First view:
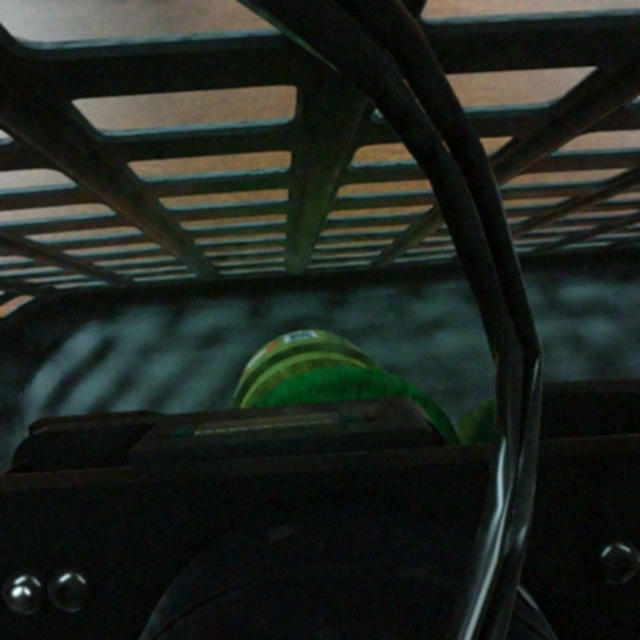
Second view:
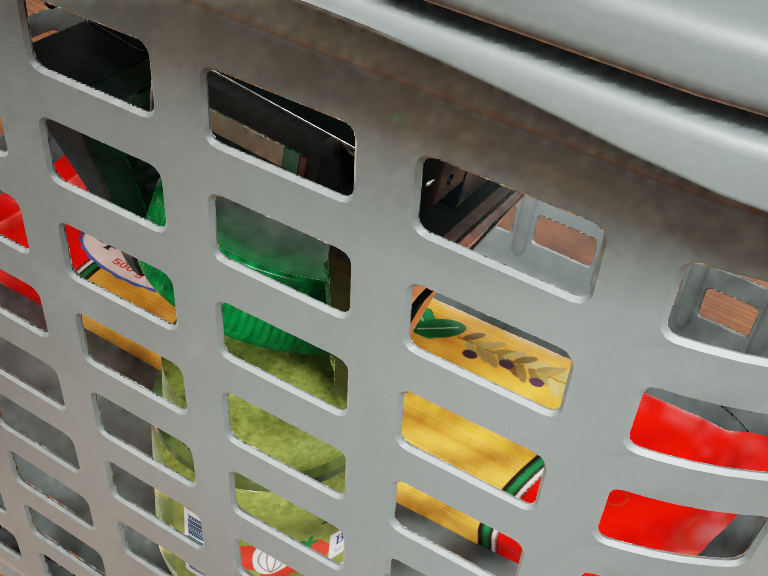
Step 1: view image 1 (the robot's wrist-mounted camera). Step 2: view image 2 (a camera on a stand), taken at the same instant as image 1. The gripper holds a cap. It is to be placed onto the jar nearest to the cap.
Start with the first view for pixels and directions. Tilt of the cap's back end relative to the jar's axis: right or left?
Left
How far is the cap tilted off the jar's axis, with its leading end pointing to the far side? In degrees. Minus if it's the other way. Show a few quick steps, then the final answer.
Leading end at [344, 473]
10 mm back along its center line: [344, 496]
If it were straight, that would be at [348, 485]
The difference has a component of 9.1 px to the far side
At about 3.64 px/mm, that's 9.1 / 3.64 = 2.5 mm
Its back end leans asin(2.5 / 10) = 14° that way, so its leading end points to the near side
=> -14
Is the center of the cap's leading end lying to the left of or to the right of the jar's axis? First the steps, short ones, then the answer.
Leading end at [344, 473], jar at [323, 449]
Gap along the axis ≈ 23.5 mm
Pushed straight on, it lands at [334, 448]
Its miss has a component of 11.5 px right
Scale that way ≈ 3.06 px/mm
Offset = 11.5 / 3.06 = 3.8 mm
=> Right
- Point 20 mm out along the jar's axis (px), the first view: [329, 469]
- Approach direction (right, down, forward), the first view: [-0.08, -0.06, 0.99]
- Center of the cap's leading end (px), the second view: [262, 279]
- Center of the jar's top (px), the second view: [271, 351]
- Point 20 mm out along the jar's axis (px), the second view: [273, 295]
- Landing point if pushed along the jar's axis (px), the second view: [260, 345]
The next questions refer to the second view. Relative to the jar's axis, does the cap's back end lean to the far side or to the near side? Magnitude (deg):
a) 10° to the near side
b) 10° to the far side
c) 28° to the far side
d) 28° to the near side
b
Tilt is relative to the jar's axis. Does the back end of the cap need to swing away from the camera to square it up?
No
